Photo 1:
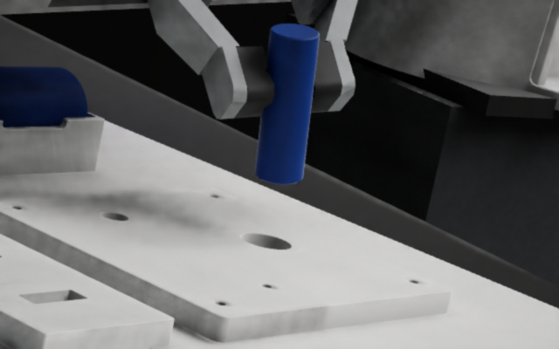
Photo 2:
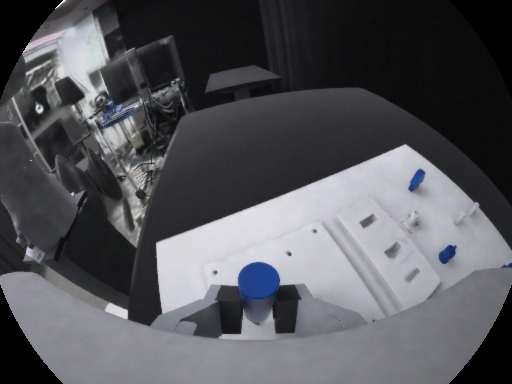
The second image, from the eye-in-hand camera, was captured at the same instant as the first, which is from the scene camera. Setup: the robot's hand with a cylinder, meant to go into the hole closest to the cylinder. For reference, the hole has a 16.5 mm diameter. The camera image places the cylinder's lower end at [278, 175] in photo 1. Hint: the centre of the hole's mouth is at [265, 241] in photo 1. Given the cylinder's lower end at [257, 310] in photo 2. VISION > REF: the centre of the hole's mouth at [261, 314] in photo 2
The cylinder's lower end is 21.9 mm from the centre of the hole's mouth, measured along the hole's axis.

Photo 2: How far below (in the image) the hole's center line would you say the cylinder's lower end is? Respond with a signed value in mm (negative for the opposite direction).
0.5
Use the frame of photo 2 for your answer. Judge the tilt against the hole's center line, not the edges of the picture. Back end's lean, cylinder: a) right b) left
a
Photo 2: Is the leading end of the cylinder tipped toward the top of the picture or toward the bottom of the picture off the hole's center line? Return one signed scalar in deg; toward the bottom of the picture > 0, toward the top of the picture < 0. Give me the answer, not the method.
5
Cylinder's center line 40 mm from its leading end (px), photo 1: [292, 58]
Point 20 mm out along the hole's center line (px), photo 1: [278, 181]
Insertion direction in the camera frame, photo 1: [-0.20, 0.95, 0.22]
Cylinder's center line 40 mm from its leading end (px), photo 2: [258, 287]
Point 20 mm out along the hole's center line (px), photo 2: [257, 310]
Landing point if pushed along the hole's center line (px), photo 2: [261, 315]
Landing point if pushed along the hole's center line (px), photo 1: [265, 240]
